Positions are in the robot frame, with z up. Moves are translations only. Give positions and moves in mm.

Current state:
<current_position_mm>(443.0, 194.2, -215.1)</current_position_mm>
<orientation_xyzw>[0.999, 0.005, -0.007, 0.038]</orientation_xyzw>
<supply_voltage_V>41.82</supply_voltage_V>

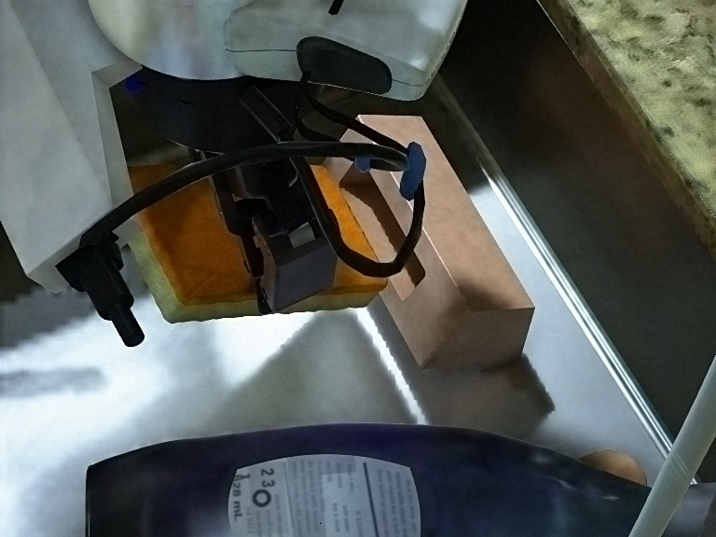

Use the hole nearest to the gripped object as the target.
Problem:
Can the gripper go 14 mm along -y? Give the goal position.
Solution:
(443.0, 180.2, -215.1)
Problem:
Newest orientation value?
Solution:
[0.999, 0.005, -0.007, 0.038]
